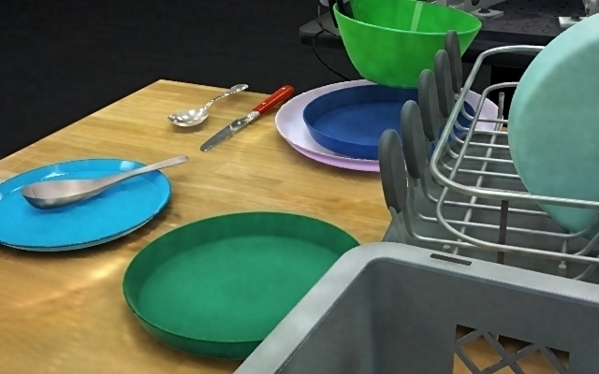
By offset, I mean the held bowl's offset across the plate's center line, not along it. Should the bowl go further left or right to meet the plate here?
left
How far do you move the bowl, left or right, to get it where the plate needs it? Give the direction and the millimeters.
9.6 mm left
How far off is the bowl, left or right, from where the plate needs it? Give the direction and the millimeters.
9.6 mm right
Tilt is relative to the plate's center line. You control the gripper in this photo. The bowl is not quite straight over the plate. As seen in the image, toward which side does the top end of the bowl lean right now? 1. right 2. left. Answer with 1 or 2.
1
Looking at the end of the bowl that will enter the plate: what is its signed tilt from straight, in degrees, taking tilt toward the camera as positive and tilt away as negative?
2°
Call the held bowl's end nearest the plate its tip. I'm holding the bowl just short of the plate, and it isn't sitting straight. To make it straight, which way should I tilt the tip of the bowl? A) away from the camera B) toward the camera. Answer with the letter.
A
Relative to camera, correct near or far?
Near
